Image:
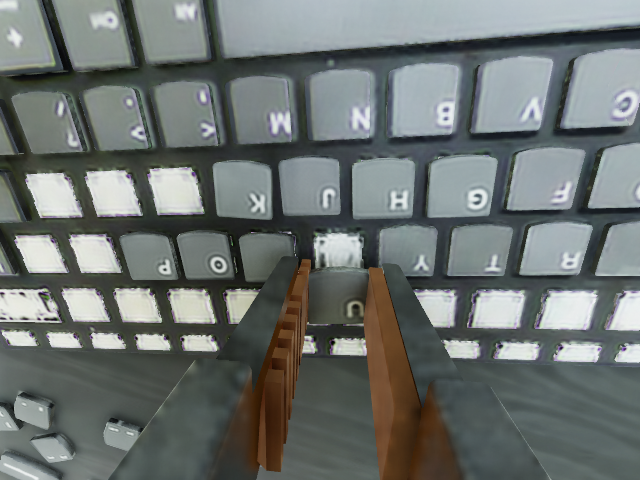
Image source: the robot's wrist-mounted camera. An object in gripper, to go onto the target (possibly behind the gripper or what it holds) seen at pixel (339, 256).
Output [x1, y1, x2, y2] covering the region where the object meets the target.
[260, 190, 410, 340]
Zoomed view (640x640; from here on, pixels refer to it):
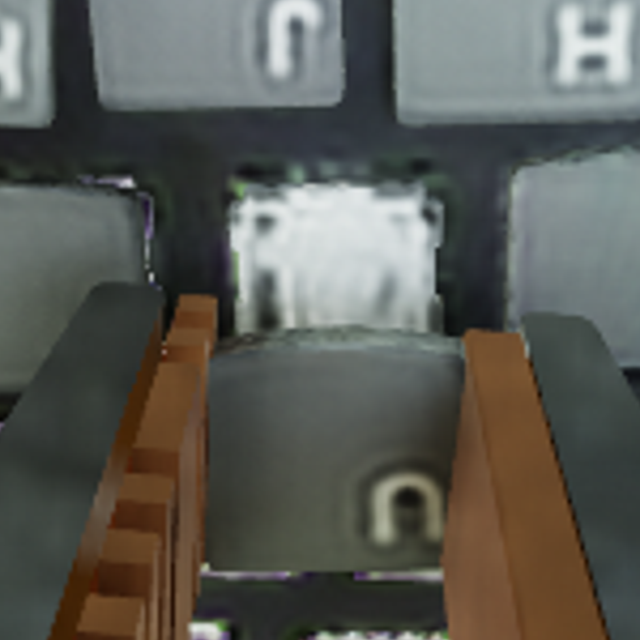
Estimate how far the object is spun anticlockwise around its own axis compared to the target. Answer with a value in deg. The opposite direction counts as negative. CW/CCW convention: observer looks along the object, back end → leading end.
1
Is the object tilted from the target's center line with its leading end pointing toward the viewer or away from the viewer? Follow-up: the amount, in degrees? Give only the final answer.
3° toward
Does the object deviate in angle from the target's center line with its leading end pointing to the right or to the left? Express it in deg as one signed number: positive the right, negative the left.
-1
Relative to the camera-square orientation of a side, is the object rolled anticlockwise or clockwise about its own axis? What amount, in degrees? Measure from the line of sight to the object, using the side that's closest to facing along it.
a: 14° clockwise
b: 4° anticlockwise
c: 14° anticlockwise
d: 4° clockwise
b
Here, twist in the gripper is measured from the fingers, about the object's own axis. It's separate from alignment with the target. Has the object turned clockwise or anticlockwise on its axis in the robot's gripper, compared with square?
Anticlockwise
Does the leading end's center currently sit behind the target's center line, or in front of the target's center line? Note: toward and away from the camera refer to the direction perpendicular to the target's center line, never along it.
Behind
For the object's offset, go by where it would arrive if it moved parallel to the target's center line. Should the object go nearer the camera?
Yes
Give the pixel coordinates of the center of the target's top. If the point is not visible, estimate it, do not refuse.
x=337, y=283
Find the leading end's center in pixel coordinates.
x=331, y=443
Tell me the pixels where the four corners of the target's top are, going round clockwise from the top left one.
x=227, y=191, x=442, y=187, x=443, y=372, x=239, y=372
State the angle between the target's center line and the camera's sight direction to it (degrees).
25
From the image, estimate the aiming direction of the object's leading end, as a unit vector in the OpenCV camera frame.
[0.07, -0.43, 0.90]
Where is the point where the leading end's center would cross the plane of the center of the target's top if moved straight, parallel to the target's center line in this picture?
x=340, y=322
